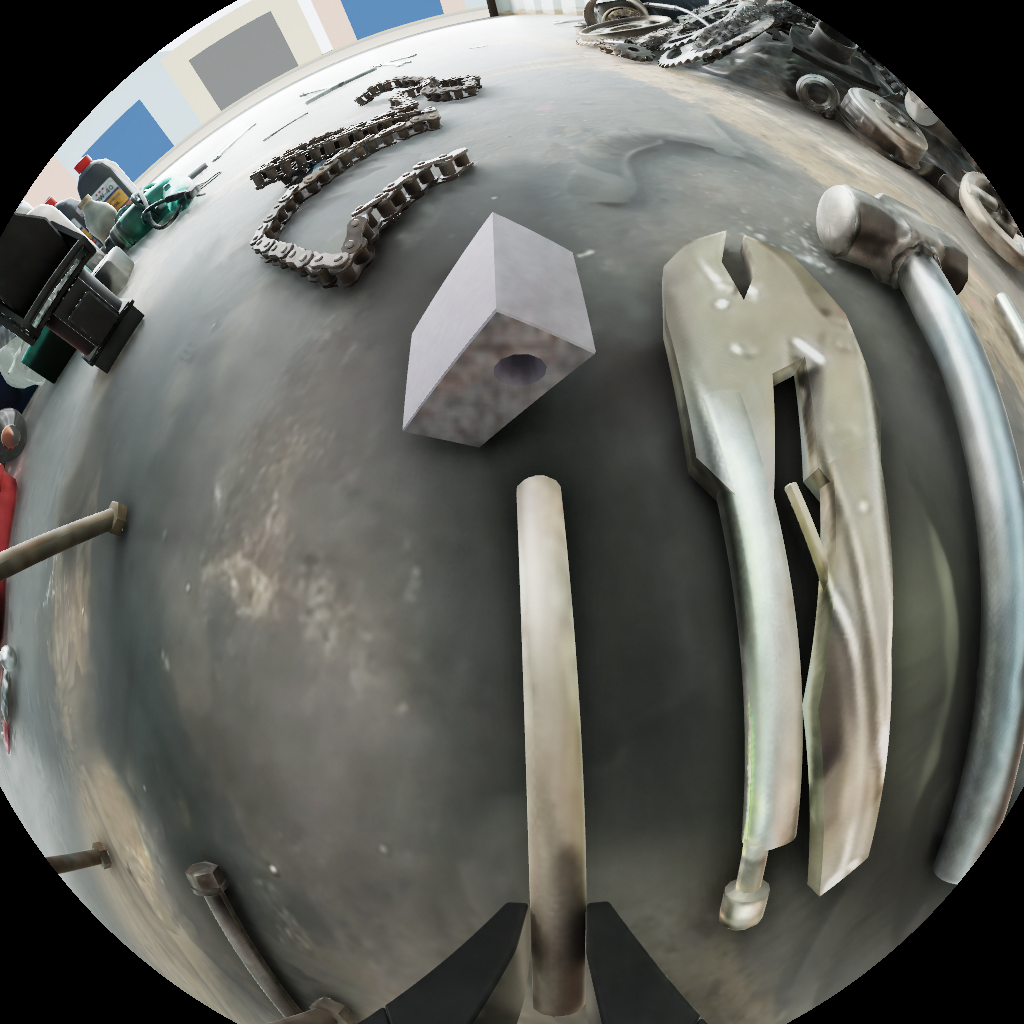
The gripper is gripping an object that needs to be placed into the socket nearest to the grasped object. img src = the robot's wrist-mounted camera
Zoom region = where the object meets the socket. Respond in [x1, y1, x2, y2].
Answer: [270, 270, 650, 650]
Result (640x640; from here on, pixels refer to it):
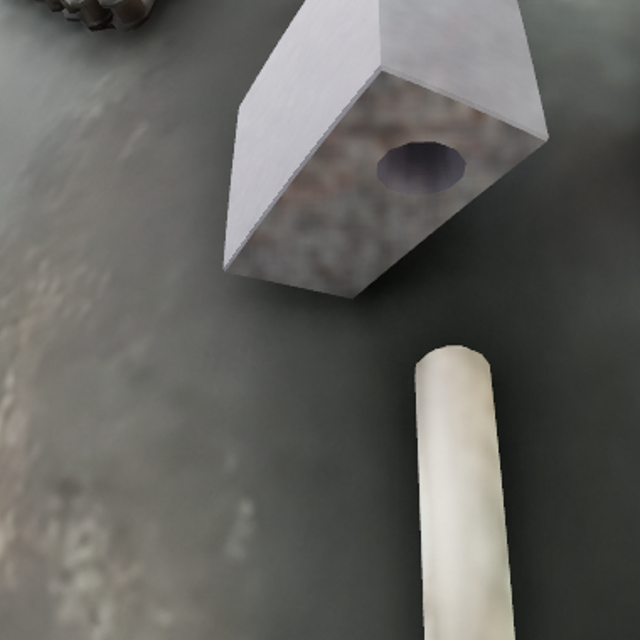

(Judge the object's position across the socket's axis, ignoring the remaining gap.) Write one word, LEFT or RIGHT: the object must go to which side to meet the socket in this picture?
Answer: LEFT

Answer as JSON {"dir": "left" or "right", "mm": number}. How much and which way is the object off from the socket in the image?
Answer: {"dir": "right", "mm": 2.0}

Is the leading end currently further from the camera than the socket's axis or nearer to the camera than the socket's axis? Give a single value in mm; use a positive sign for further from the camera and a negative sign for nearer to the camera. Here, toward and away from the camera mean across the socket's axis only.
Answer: 17.1

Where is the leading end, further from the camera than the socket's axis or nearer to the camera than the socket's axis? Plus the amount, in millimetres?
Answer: 17.1 mm further

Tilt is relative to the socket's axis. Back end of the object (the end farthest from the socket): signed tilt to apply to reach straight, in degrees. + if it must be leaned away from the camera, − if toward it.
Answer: 13.3°
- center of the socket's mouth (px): (421, 169)
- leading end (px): (451, 362)
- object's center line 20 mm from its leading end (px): (461, 499)
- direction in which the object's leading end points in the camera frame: [-0.03, -0.86, 0.51]
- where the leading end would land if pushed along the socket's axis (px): (441, 238)
